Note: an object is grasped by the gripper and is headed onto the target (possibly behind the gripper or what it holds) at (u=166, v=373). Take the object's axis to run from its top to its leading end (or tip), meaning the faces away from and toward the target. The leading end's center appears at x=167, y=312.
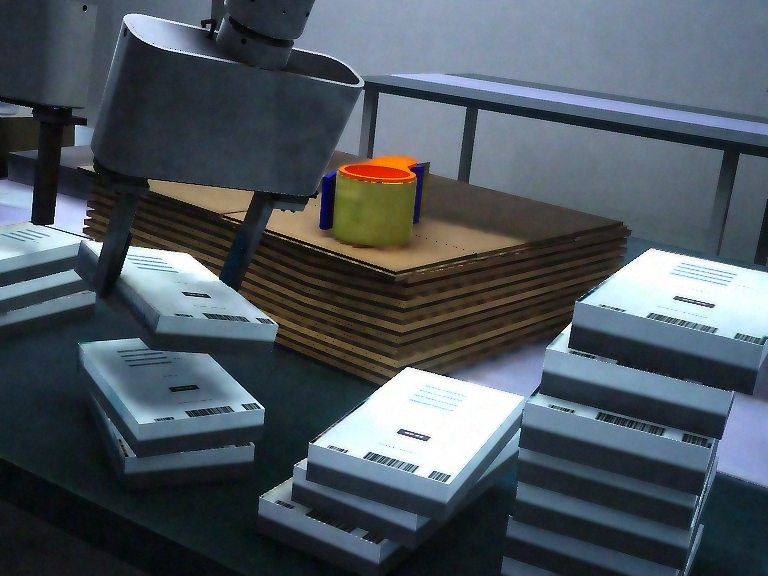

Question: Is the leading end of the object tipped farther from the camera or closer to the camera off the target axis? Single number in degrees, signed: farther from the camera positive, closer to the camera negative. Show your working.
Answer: If it were straight, the object would be seen about 71° from end-on
It's seen about 73° from end-on
Its top leans 73 - 71 = 2° farther from the camera, so its leading end points closer to the camera
Final answer: -2
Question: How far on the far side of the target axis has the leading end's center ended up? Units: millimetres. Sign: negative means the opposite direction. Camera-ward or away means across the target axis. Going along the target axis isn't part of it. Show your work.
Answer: Leading end at x=167, y=312, target at x=166, y=373
Gap along the axis ≈ 45.7 mm
Pushed straight on, it lands at x=164, y=371
Its miss has a component of 1.8 px farther from the camera
Scale that way ≈ 0.52 px/mm
Offset = 1.8 / 0.52 = 3.5 mm
Final answer: 3.5
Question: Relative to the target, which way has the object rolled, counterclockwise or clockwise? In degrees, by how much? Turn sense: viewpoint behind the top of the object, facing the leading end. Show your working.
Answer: Across its leading end, its midline runs from x=109, y=307 to x=221, y=317
Matched to the target, that would run from x=107, y=305 to x=223, y=318
So it's rolled about 4° counterclockwise
Final answer: counterclockwise, 4°
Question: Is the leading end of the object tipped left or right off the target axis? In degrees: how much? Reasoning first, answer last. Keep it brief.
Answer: Leading end at x=167, y=312
20 mm back along its center line: x=174, y=285
If it were straight, that would be at x=168, y=285
The difference has a component of 5.4 px right
At about 1.45 px/mm, that's 5.4 / 1.45 = 3.7 mm
Its top leans asin(3.7 / 20) = 11° that way, so its leading end points left
Final answer: left, 11°
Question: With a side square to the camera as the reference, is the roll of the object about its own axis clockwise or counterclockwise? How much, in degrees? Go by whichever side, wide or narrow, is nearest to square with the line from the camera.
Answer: counterclockwise, 27°
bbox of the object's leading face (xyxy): [73, 270, 270, 357]
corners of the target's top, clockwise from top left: x=76, y=342, x=187, y=333, x=265, y=408, x=138, y=424
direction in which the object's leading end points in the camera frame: [-0.28, 0.93, 0.22]
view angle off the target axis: 68°
